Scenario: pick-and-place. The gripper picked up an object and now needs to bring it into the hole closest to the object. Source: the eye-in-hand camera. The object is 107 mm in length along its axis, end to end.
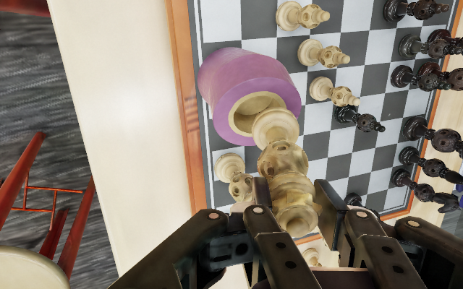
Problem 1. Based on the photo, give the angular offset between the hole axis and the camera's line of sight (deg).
44°
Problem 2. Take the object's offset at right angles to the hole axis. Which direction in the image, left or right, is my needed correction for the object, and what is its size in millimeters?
Left, 9 mm
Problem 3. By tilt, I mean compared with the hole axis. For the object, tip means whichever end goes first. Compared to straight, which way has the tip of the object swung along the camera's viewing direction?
Away from the camera
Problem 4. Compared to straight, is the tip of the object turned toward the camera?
No
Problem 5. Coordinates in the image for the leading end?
(274, 128)
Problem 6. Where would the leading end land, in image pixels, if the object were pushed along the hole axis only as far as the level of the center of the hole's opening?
(268, 111)
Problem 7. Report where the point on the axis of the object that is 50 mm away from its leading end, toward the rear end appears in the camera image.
(285, 163)
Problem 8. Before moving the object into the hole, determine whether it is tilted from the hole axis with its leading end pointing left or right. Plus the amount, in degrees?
right, 2°
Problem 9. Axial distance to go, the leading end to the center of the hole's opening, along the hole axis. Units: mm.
21 mm
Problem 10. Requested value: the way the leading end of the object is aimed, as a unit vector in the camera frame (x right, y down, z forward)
[0.00, -0.49, 0.87]
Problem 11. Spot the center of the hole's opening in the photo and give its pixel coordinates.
(257, 115)
